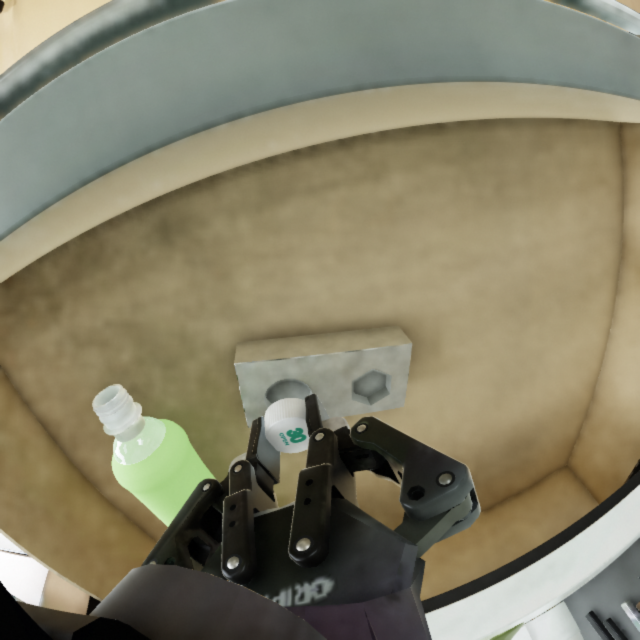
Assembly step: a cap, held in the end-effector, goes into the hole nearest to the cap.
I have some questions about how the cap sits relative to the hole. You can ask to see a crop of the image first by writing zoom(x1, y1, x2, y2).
zoom(230, 350, 340, 460)
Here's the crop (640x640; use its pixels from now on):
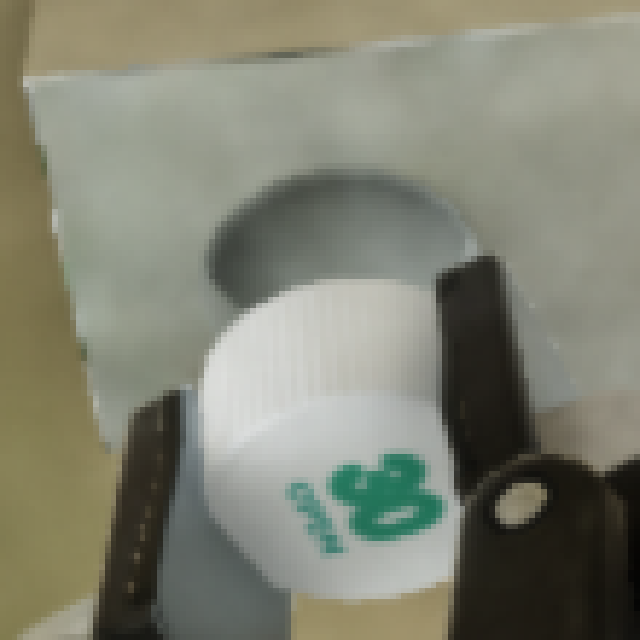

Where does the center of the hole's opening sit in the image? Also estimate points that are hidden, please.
(340,283)

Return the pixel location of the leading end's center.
(351,390)

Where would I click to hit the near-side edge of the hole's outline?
(327,169)

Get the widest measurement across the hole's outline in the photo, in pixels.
282 px

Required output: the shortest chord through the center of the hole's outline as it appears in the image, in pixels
218 px

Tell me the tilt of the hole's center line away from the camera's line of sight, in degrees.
39°

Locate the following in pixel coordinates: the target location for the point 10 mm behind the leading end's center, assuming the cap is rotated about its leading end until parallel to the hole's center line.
(360,458)

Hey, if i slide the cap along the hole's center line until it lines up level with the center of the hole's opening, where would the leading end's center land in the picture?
(334,255)

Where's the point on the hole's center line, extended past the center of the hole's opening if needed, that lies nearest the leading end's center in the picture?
(357,418)

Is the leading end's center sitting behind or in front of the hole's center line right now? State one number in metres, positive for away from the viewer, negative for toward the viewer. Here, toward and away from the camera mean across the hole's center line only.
-0.004

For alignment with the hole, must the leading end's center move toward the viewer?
no

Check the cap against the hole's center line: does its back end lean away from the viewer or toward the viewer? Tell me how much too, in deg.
away, 2°

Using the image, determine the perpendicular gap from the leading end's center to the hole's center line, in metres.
0.004 m
